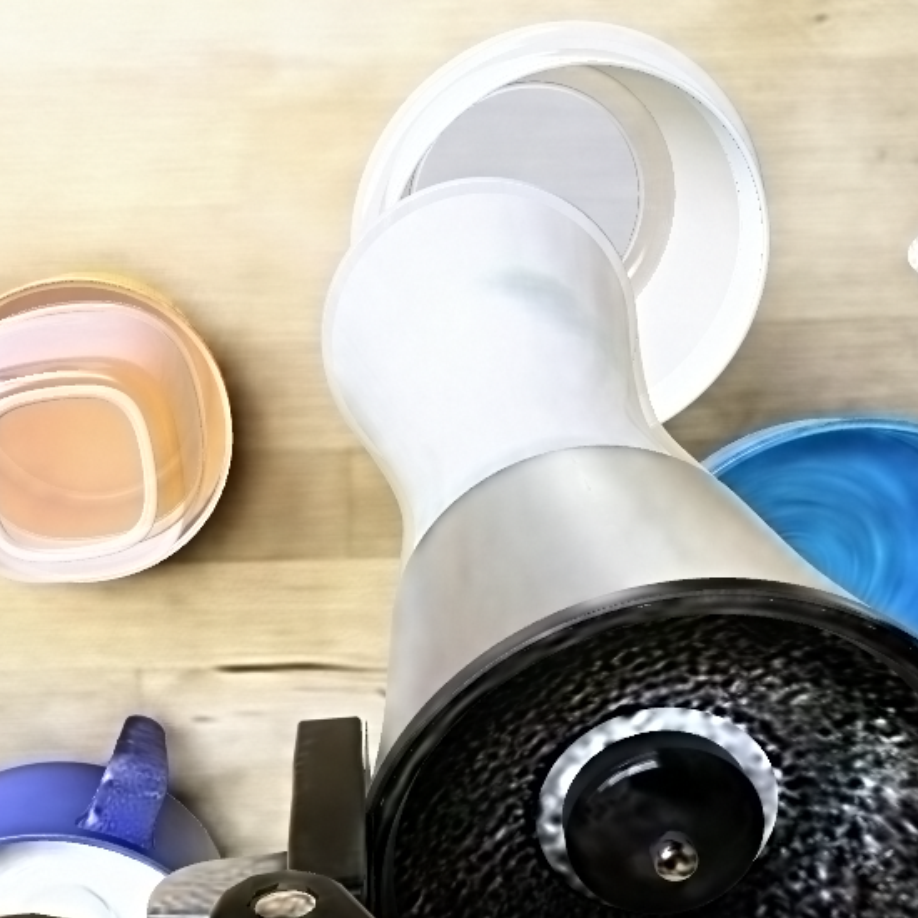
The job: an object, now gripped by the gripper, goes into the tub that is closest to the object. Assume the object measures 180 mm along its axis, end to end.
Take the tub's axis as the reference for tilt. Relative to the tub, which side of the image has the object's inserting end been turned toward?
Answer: Right
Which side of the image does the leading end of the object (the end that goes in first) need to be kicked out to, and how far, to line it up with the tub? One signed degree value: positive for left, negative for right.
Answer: 2°
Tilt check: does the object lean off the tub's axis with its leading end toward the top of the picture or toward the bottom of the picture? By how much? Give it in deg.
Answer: 1° up
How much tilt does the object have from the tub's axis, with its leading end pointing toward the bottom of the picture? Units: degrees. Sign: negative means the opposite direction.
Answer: -1
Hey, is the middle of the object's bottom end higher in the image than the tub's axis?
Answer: no
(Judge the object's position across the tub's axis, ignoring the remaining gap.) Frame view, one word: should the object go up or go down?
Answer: up
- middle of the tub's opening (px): [577, 265]
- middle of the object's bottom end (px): [477, 335]
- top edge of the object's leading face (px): [484, 175]
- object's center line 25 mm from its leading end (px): [492, 374]
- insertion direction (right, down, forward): [-0.05, -0.42, 0.90]
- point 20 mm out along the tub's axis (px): [596, 288]
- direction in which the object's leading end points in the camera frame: [-0.02, -0.43, 0.90]
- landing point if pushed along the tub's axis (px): [456, 292]
